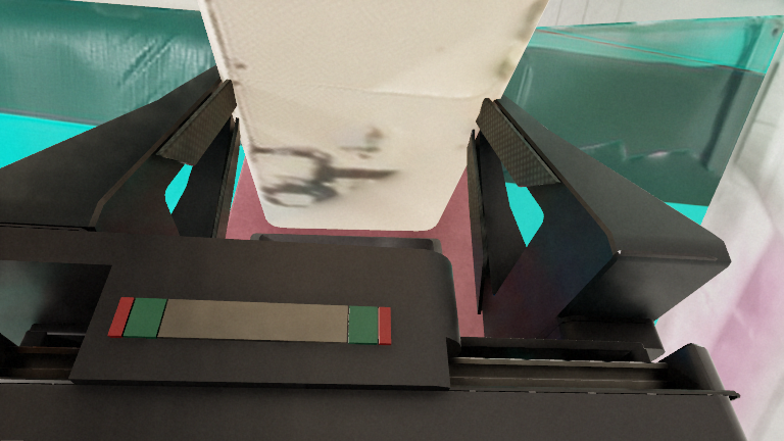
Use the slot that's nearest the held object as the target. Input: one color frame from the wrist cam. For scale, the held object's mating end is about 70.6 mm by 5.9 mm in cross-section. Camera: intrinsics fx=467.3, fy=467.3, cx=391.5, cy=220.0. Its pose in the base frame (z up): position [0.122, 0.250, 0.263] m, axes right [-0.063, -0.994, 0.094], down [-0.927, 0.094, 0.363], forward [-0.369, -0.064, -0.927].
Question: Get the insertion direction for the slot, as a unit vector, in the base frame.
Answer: [-0.90, 0.12, -0.41]
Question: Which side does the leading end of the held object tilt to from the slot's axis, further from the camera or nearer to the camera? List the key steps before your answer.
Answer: If it were straight, the held object would be seen about 44° from end-on
It's seen about 26° from end-on
Its back end leans 44 - 26 = 18° nearer to the camera, so its leading end points further from the camera
Final answer: further
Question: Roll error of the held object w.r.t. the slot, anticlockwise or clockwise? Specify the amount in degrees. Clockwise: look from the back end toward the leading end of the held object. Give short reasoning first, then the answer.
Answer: Across its leading end, its midline runs from (275, 222) to (427, 226)
Matched to the slot, that would run from (275, 221) to (427, 227)
So it's rolled about 1° anticlockwise
Final answer: anticlockwise, 1°
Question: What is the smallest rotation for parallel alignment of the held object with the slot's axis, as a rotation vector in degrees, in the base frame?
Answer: [2, 18, 0]
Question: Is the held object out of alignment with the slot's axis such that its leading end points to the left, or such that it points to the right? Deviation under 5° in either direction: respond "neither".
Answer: neither
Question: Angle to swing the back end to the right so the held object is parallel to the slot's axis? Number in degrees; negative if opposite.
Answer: -1
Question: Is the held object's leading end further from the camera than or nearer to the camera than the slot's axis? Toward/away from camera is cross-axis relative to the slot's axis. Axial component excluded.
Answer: further
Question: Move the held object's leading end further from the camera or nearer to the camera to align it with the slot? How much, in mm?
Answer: nearer, 4.4 mm
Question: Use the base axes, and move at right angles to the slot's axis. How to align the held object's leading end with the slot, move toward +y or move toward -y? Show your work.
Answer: Move to the right ≈ -1.8 mm, along [-0.15, -0.99, 0.03]
Move further from the camera ≈ -4.4 mm, along [0.41, -0.09, -0.91]
y: -1.8 × -0.99 + -4.4 × -0.09 = 2.2 mm
Final answer: +y
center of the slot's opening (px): (347, 245)
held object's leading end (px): (353, 224)
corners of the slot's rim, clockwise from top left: (259, 233), (432, 239), (434, 256), (256, 251)
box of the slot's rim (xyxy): [256, 233, 434, 256]
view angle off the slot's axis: 41°
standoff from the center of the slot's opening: 8.5 mm
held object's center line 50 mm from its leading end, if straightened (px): (359, 124)
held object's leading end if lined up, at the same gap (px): (348, 231)
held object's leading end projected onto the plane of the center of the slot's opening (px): (352, 237)
